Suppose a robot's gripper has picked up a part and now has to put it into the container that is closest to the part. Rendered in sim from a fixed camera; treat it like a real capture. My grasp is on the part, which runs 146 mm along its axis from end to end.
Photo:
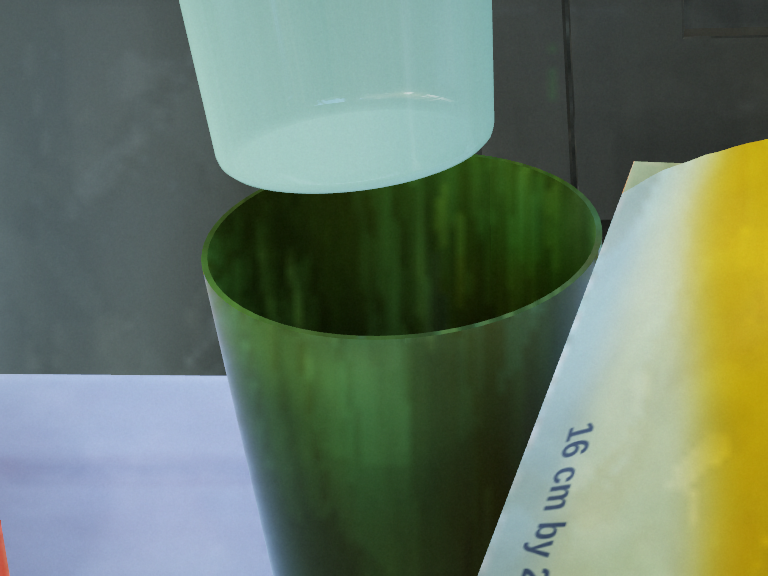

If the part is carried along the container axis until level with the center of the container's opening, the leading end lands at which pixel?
[364, 236]
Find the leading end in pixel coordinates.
[356, 149]
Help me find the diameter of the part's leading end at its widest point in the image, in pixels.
275
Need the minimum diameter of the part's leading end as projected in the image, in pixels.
87
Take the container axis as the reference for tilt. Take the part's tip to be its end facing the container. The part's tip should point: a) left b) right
a
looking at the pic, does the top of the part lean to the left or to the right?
left
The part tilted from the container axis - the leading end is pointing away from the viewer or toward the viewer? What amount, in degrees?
6.7° toward
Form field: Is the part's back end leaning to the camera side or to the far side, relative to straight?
The back end leans 6.7° to the far side.
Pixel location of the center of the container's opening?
[401, 239]
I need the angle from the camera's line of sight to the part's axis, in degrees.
71.7
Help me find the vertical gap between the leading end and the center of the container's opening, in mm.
18.7
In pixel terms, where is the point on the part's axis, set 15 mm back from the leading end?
[346, 73]
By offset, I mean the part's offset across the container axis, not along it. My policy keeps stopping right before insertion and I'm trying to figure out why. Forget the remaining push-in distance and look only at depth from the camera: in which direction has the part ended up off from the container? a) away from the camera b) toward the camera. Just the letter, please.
a
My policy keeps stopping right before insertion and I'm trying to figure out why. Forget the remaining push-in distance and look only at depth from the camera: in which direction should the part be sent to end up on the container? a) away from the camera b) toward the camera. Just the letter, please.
b
